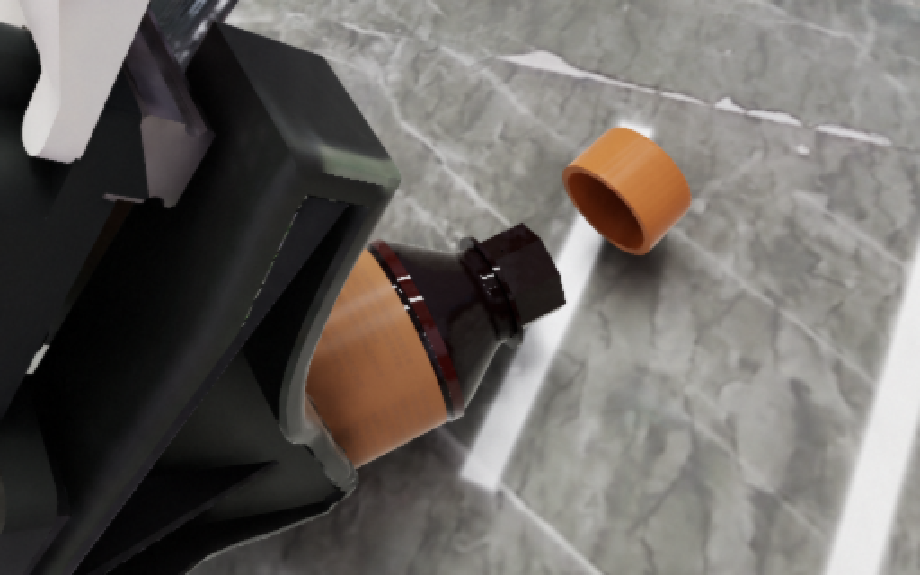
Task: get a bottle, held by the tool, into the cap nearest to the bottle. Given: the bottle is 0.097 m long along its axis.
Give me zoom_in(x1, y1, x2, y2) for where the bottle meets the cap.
zoom_in(300, 120, 750, 570)
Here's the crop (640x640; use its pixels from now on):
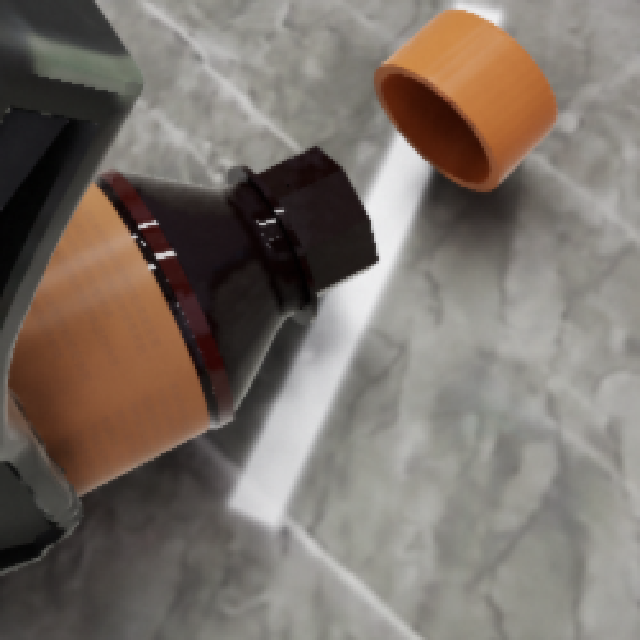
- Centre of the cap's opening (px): (434, 129)
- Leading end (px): (342, 209)
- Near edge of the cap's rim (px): (455, 109)
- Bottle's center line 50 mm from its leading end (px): (65, 343)
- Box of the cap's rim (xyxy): [382, 73, 489, 183]
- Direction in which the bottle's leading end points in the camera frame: [0.88, -0.42, 0.22]
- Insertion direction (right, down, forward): [0.72, -0.67, 0.19]
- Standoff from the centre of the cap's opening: 0.0217 m
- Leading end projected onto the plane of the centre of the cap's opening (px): (433, 123)
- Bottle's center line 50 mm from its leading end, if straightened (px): (119, 422)

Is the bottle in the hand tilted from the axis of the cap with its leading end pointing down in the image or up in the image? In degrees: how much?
Down, 17°

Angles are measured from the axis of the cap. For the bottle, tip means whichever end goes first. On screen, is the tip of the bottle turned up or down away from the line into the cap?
down

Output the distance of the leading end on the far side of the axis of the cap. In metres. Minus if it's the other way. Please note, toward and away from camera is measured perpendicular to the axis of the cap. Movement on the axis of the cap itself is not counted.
-0.0015

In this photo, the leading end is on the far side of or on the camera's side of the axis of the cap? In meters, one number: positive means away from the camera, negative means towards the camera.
-0.0015
